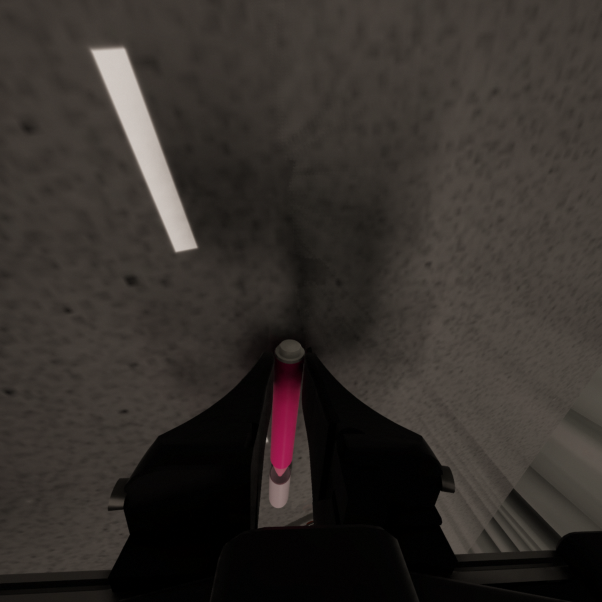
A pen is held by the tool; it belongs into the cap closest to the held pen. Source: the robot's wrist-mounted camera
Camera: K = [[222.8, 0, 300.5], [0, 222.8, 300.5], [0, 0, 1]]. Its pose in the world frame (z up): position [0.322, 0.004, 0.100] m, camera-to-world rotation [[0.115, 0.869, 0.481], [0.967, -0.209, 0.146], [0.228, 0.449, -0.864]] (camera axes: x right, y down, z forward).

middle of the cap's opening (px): [280, 472]
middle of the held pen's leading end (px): [280, 474]
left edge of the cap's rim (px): [270, 472]
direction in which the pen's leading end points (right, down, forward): [-0.09, 0.89, 0.44]
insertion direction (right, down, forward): [-0.08, 0.89, 0.44]
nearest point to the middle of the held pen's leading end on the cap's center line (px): [280, 471]
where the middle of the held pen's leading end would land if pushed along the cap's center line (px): [279, 475]

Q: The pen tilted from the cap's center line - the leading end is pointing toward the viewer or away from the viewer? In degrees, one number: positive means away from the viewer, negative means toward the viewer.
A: 0

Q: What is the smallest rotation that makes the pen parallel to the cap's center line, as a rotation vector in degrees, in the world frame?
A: [0, 0, 0]

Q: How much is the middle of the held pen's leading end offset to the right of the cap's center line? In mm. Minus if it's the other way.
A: -0.1

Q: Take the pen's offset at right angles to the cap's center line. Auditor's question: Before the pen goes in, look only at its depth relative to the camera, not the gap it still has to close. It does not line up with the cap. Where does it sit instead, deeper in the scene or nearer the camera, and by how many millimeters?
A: Nearer the camera, 2.0 mm

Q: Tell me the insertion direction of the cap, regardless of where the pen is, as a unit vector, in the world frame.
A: [0.98, -0.20, 0.00]

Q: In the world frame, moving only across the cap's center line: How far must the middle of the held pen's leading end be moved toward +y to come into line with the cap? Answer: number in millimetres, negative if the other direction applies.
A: 0.5
